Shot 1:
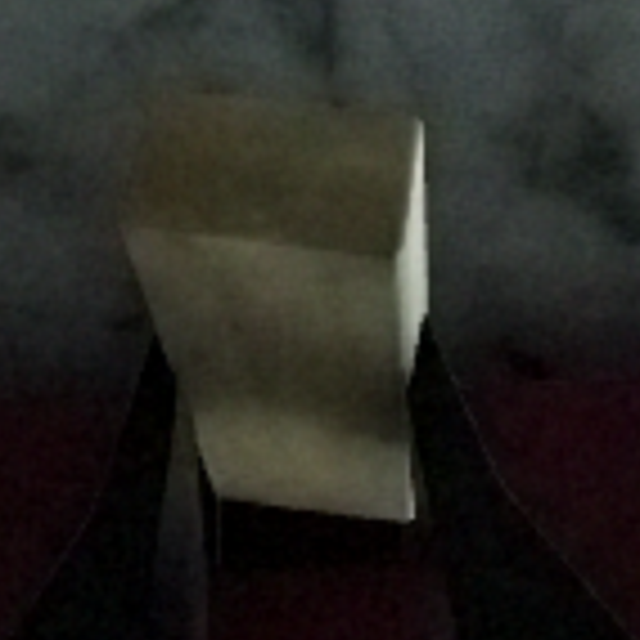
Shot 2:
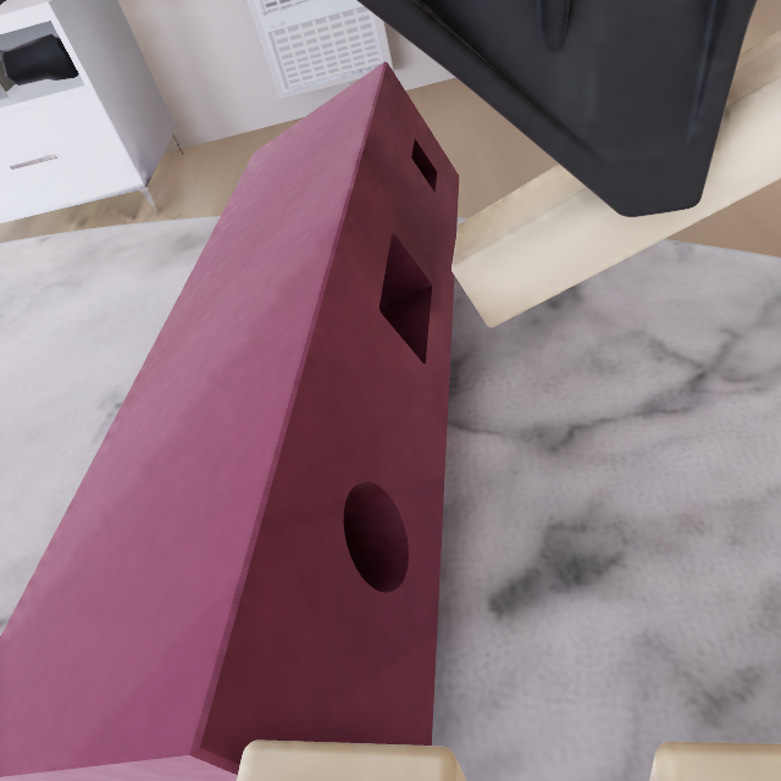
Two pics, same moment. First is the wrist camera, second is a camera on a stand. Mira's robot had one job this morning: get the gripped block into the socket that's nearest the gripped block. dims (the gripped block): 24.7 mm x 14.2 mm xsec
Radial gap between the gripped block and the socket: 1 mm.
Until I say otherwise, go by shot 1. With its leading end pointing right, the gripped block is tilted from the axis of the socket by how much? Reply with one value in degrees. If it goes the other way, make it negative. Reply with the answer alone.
5
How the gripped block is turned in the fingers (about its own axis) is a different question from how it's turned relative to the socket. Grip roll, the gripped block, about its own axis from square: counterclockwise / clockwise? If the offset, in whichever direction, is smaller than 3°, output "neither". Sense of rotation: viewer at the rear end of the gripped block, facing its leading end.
Clockwise
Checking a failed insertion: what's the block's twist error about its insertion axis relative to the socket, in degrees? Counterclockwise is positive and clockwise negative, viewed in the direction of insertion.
-12°
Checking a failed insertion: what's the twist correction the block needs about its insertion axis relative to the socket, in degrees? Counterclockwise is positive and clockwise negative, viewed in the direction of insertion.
12°
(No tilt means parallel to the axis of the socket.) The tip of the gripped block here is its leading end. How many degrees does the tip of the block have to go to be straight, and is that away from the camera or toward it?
2°, toward the camera
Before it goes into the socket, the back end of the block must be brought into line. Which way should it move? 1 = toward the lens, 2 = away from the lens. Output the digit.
2
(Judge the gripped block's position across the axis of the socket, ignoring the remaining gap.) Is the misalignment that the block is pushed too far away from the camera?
Yes
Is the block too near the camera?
No
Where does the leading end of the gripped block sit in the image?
(322, 460)
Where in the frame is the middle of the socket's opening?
(319, 510)
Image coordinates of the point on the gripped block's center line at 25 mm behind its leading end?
(309, 386)
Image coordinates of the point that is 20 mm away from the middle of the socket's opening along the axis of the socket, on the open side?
(325, 456)
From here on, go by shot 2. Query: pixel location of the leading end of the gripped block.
(471, 274)
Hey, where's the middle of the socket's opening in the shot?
(408, 296)
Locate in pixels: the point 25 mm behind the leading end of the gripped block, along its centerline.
(590, 207)
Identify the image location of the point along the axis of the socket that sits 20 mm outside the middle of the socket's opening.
(495, 254)
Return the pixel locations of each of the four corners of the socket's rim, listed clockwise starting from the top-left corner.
(392, 231), (432, 284), (425, 366), (378, 310)
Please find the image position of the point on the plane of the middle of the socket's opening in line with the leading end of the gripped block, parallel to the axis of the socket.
(413, 302)
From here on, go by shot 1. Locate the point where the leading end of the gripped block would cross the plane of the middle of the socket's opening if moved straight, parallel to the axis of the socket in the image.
(318, 496)
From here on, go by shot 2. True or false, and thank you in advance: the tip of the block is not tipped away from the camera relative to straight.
True
